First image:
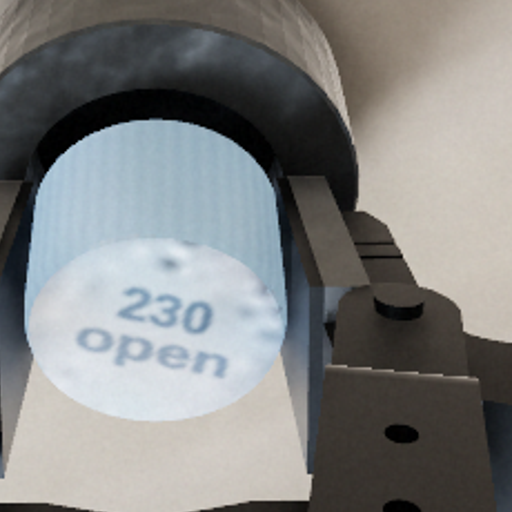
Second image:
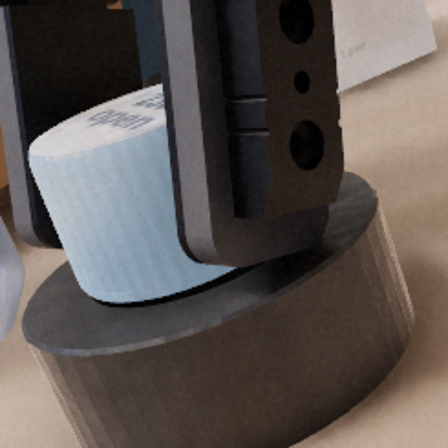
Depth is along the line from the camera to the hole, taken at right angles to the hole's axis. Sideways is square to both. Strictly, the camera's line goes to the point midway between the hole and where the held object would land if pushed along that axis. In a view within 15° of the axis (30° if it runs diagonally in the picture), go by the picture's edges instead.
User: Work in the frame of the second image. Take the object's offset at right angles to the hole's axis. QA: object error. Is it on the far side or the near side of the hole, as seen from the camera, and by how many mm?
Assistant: Near side, 1.5 mm

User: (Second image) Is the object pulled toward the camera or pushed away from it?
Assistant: pulled

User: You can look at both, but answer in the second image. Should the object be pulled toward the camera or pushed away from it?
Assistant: pushed

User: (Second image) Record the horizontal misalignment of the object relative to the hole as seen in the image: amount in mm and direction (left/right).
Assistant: 1.7 mm left

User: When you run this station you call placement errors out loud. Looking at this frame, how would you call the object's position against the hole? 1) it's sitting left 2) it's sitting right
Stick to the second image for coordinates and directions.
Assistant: 1
